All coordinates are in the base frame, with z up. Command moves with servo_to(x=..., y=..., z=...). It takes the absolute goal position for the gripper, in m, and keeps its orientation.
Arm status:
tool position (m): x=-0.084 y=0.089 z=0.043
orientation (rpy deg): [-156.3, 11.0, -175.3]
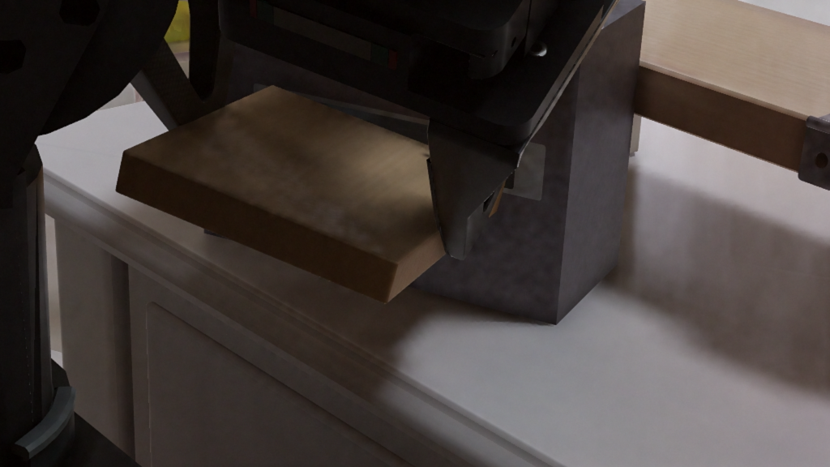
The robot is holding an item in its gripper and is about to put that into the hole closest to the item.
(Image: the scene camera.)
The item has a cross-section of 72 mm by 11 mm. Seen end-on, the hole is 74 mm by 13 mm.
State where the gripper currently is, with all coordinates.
x=-0.084 y=0.089 z=0.043
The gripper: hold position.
servo_to(x=-0.084, y=0.089, z=0.043)
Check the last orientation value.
[-156.3, 11.0, -175.3]
